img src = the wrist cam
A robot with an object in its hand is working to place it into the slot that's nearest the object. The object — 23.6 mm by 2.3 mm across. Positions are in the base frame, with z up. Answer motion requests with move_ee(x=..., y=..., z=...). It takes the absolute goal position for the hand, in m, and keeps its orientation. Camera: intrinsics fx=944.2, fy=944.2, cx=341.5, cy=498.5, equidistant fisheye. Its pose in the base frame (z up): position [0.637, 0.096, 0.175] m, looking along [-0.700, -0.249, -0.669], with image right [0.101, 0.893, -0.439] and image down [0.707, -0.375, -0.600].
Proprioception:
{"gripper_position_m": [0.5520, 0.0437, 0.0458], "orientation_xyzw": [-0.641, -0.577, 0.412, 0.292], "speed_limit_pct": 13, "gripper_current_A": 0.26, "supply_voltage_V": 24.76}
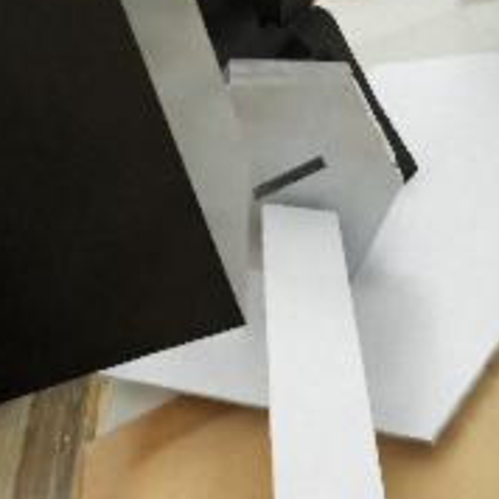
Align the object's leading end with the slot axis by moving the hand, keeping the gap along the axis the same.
move_ee(x=0.5520, y=0.0452, z=0.0563)

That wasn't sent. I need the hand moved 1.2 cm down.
move_ee(x=0.5520, y=0.0437, z=0.0338)
